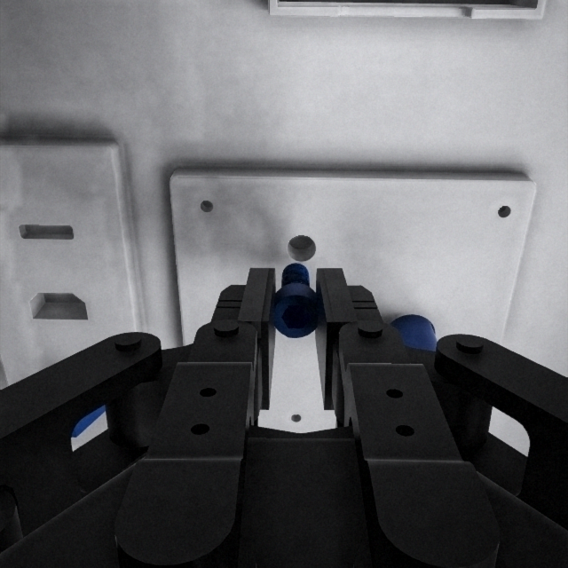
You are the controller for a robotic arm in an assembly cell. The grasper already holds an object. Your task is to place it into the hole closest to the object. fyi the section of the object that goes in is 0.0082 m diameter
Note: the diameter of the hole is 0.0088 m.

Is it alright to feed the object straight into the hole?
Not yet. Swing the object's back end 5° away from the camera, pivoting on its leading end. Shift the object 2 mm right and 5 mm toward the camera. Then slide it straight in.
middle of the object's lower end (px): x=295, y=275
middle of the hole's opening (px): x=301, y=248
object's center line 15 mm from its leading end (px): x=295, y=295
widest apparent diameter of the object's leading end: 27 px
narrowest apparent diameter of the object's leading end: 25 px
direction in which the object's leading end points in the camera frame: [0.01, -0.40, 0.92]
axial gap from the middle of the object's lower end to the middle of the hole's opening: 9 mm
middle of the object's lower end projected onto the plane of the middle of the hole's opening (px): x=295, y=262
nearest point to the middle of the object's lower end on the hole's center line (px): x=301, y=260
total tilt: 5°
